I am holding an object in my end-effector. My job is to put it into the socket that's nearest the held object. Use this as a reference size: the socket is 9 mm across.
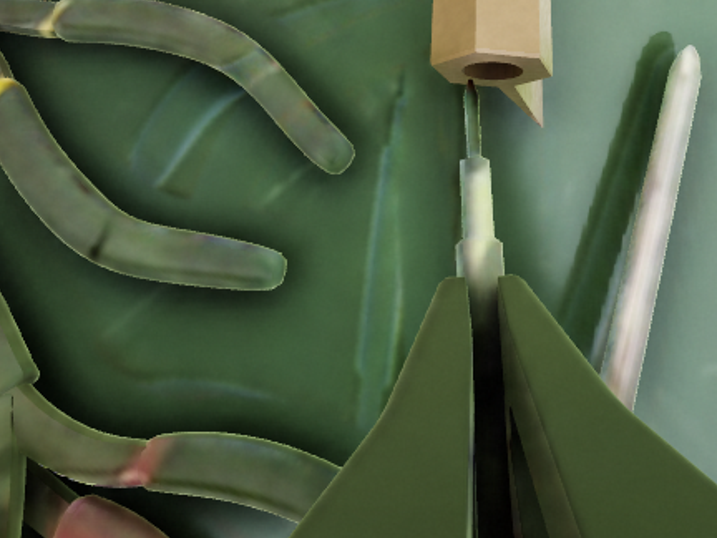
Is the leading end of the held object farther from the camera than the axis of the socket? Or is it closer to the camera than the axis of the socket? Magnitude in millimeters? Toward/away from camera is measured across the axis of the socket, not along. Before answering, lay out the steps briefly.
Leading end at (470, 79), socket at (492, 71)
Gap along the axis ≈ 0.4 mm
Pushed straight in, it lands at (470, 77)
Its miss has a component of 6.4 px farther from the camera
Scale that way ≈ 1.94 px/mm
Offset = 6.4 / 1.94 = 3.3 mm
So: 3.3 mm farther
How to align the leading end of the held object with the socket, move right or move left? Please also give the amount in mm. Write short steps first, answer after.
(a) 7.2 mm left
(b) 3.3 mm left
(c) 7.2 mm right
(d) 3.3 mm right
Leading end at (470, 79), socket at (492, 71)
Gap along the axis ≈ 0.4 mm
Pushed straight in, it lands at (470, 77)
Its miss has a component of 22.1 px left
Scale that way ≈ 6.72 px/mm
Offset = 22.1 / 6.72 = 3.3 mm
So: d
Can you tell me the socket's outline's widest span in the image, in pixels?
62
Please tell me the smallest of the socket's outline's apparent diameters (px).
18
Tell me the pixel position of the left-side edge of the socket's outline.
(461, 70)
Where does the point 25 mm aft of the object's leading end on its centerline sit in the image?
(479, 259)
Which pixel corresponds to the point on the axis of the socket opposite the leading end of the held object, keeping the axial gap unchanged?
(492, 73)
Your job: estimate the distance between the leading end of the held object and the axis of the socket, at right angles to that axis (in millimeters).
4.6
